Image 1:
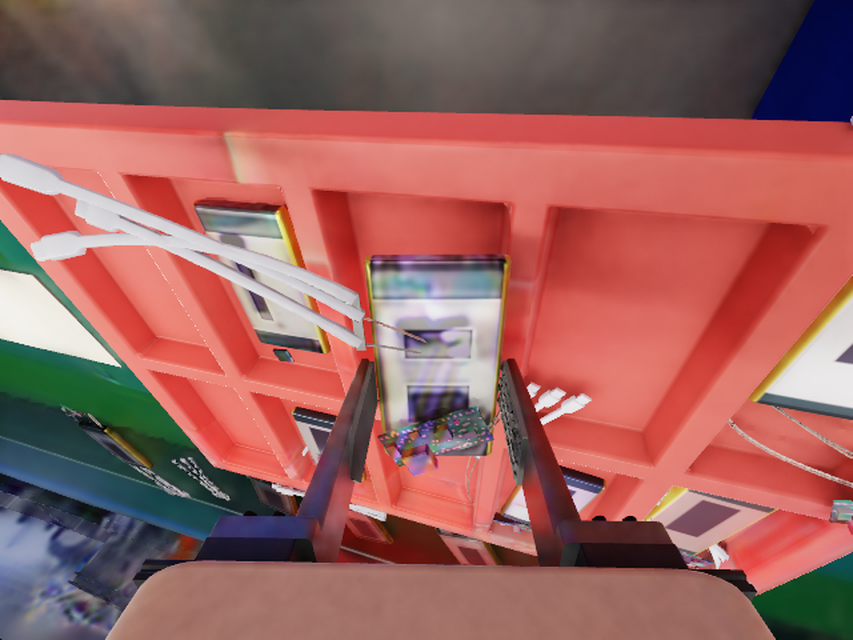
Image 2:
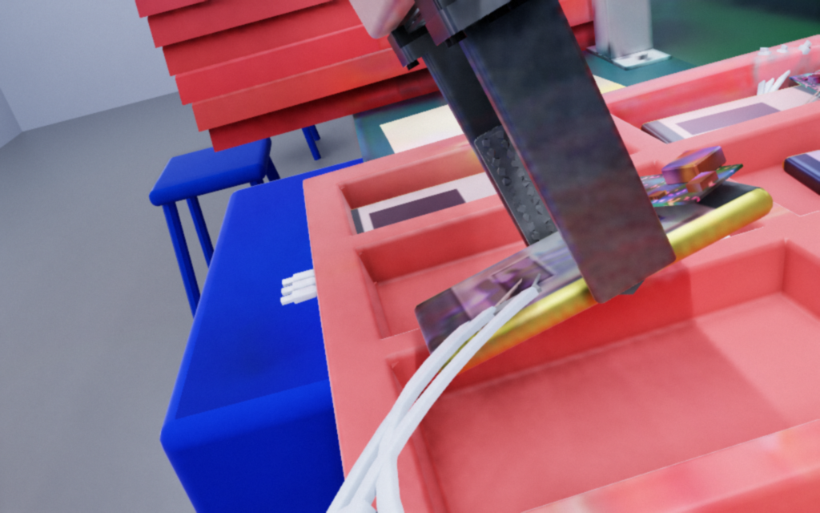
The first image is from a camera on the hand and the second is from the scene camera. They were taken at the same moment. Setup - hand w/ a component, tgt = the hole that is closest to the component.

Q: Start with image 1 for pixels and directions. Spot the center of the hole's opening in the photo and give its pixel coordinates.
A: (417, 336)
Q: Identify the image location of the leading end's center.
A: (437, 362)
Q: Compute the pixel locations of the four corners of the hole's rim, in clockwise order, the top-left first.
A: (310, 187), (514, 203), (487, 432), (366, 406)
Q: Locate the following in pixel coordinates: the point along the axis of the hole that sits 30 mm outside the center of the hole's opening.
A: (401, 377)
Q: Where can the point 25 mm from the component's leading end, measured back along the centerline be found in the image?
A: (437, 397)
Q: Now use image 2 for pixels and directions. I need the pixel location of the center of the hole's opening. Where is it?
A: (646, 360)
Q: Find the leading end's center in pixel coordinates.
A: (578, 278)
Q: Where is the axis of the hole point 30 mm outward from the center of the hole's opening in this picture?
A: (640, 284)
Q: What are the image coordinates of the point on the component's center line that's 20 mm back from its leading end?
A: (555, 226)
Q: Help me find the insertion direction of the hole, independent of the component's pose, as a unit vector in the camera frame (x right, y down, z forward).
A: [0.22, 0.86, 0.46]
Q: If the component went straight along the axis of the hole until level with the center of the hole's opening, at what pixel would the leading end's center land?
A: (586, 341)
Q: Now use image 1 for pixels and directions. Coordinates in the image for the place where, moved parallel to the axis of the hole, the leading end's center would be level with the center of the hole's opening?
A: (450, 324)
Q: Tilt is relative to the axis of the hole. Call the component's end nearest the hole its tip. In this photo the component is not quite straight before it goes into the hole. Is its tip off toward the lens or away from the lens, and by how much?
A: Away from the lens, 15°
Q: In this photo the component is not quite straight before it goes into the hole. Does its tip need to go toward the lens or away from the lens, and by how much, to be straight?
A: Toward the lens, 15°
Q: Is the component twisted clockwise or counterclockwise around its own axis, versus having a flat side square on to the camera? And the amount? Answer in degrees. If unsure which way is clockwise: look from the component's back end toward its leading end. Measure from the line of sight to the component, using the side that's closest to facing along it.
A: 0 degrees
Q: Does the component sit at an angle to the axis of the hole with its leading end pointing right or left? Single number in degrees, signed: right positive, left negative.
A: -10
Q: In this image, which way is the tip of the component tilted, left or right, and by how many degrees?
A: Left, 10 degrees
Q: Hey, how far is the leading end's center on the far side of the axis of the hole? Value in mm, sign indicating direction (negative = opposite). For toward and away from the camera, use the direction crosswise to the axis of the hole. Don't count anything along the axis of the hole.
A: -18
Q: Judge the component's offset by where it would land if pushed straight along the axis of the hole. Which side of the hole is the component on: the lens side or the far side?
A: the lens side
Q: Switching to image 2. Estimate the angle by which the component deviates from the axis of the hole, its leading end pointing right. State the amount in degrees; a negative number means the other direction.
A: 16
